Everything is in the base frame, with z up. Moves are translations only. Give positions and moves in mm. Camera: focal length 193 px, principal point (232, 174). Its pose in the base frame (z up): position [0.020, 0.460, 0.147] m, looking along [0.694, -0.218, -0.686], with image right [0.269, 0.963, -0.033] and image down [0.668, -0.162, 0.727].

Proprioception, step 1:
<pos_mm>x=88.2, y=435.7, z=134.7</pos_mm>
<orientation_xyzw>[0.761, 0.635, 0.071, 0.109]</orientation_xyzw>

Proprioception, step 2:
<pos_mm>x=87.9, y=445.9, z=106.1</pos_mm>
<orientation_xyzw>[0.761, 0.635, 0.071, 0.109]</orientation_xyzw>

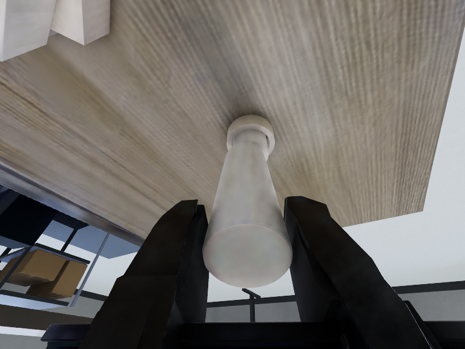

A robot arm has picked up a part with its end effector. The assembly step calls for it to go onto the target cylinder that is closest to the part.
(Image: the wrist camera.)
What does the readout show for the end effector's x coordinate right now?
87.9
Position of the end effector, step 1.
x=88.2, y=435.7, z=134.7
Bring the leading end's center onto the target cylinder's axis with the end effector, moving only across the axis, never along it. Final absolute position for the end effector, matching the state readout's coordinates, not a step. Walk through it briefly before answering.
Now at x=87.9, y=445.9, z=106.1
Move by x=5.3, y=3.2, z=0.0
x: 87.9 + 5.3 = 93.2
y: 445.9 + 3.2 = 449.1
z: 106.1 + 0.0 = 106.1
So: x=93.2, y=449.1, z=106.1
